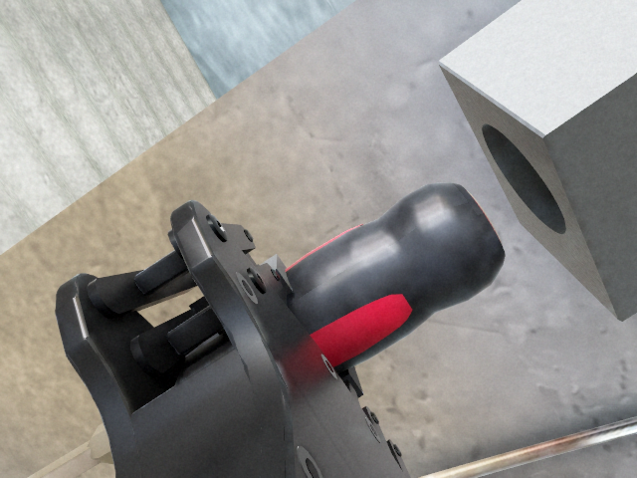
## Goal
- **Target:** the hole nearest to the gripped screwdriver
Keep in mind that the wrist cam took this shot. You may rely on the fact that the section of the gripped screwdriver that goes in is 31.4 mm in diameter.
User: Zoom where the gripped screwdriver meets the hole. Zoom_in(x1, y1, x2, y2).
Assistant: zoom_in(257, 30, 637, 410)
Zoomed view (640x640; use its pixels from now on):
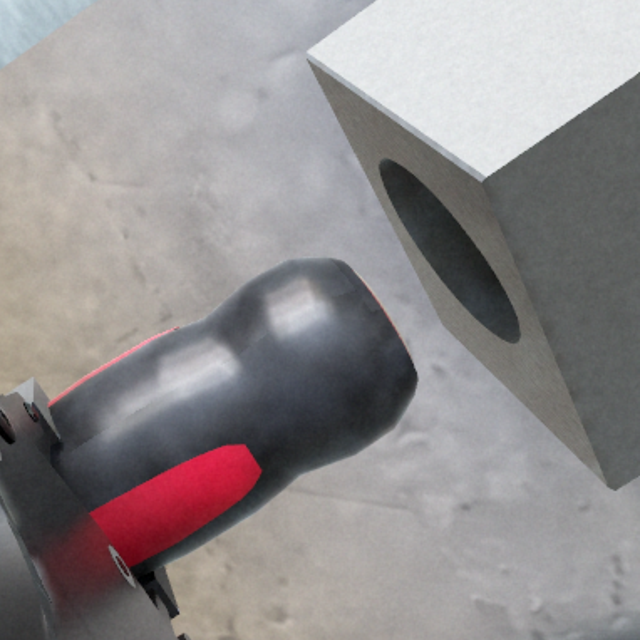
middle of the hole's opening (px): (447, 252)
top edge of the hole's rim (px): (380, 161)
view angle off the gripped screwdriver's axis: 82°
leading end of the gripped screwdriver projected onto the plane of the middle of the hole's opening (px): (461, 264)
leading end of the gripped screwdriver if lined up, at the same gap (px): (370, 303)

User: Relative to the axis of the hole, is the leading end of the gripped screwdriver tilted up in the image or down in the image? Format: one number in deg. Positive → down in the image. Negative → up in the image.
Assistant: +3

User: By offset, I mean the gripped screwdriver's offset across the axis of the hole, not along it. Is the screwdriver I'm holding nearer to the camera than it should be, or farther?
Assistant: It's nearer than it should be.

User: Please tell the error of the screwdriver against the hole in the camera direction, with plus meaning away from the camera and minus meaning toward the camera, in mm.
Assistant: -2.8 mm

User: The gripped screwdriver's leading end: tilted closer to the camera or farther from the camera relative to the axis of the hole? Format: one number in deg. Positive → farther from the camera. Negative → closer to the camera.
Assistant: +1
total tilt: 3°
